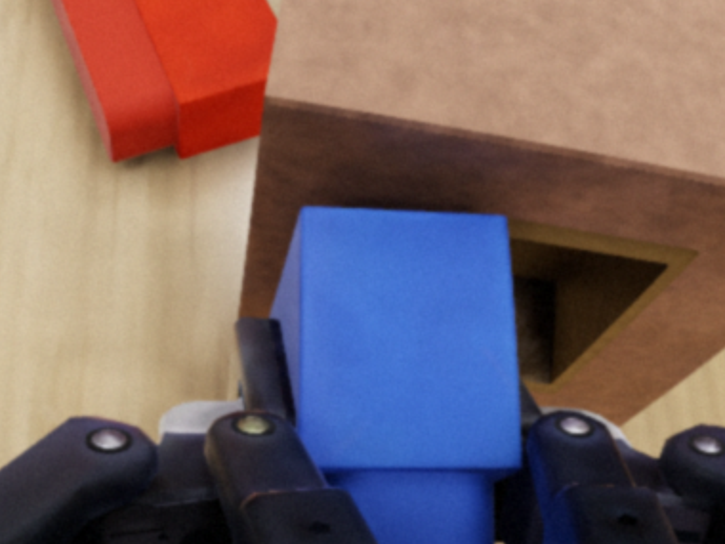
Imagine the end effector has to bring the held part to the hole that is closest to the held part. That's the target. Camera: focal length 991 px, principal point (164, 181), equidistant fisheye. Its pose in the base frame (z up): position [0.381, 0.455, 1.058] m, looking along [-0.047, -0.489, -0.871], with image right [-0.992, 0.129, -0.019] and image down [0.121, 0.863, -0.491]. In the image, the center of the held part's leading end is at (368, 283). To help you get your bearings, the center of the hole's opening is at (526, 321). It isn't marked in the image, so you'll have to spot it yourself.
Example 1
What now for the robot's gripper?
Tilt the held part's back end 7 degrees left and 6 degrees closer to the camera, pivoting on its leading end. Move the held part 29.8 mm right and 22.2 mm farther from the camera. Then push it straight in.
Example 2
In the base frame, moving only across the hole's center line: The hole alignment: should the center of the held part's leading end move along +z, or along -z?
-z
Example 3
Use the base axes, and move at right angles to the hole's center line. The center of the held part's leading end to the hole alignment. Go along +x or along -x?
-x
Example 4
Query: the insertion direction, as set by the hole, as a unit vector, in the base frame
[-0.33, -0.95, 0.00]
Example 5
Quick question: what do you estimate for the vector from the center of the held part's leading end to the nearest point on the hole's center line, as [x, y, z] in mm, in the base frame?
[-31.9, 11.1, -15.5]
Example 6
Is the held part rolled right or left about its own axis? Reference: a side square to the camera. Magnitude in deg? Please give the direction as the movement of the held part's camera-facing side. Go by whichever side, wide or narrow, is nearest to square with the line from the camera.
11 degrees right
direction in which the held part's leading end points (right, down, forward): [0.06, -0.90, 0.43]
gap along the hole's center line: 4.6 mm
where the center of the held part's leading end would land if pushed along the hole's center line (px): (371, 259)
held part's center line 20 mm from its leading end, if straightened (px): (354, 391)
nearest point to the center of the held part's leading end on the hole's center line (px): (525, 343)
